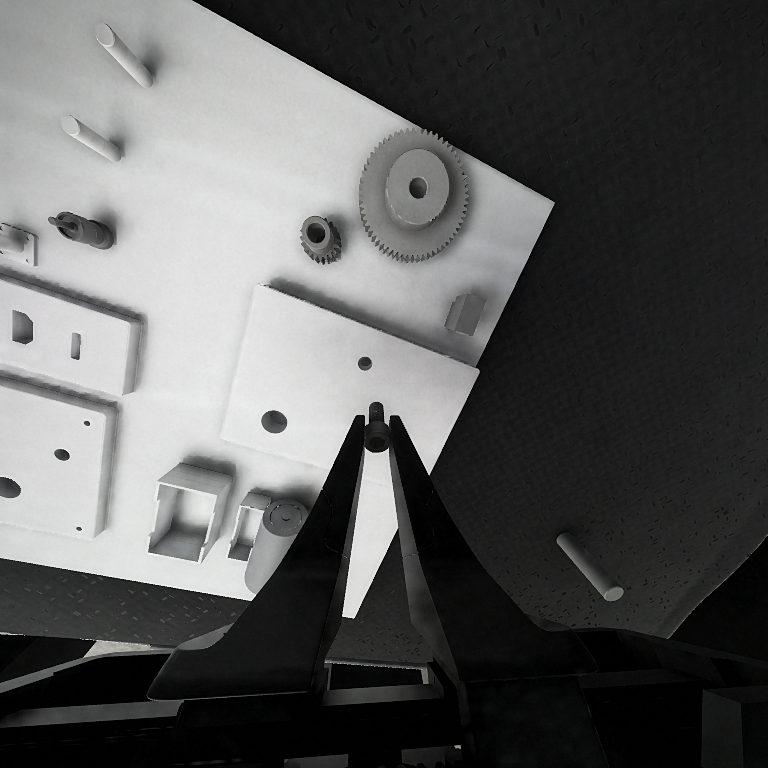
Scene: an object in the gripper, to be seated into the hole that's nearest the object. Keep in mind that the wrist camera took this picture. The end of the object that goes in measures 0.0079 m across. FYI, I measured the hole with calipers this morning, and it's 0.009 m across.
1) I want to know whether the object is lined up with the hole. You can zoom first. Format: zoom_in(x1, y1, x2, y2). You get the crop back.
zoom_in(320, 330, 450, 460)
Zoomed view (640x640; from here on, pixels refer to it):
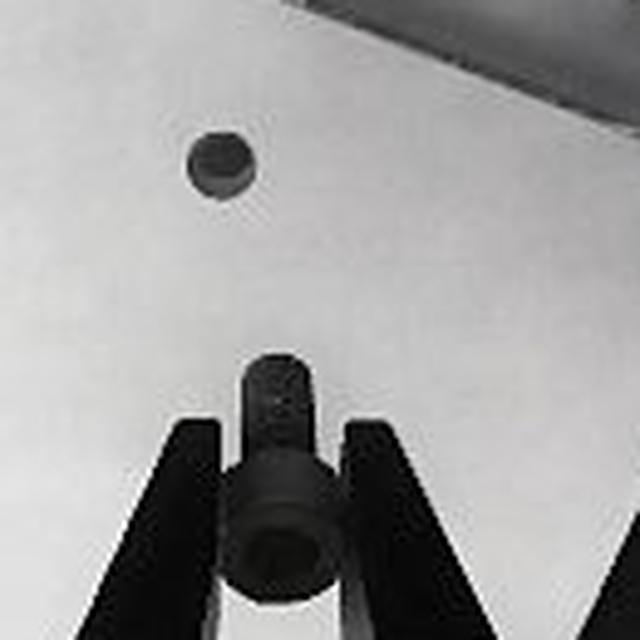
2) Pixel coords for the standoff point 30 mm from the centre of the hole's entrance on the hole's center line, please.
(220, 217)
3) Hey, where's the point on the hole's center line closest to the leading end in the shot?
(220, 216)
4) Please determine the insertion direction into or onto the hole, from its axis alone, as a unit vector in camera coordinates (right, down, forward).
[-0.07, -0.27, 0.96]
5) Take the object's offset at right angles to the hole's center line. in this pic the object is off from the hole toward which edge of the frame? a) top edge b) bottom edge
b
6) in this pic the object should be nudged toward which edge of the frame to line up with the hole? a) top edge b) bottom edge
a
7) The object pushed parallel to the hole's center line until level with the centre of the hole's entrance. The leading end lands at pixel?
(268, 301)
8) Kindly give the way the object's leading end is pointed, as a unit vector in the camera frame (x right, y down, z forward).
[-0.05, -0.47, 0.88]
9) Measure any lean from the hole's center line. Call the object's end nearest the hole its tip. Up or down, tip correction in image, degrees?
Down 12°
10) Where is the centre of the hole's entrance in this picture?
(222, 165)
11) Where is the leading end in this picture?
(276, 379)
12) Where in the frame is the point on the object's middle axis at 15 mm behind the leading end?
(279, 463)
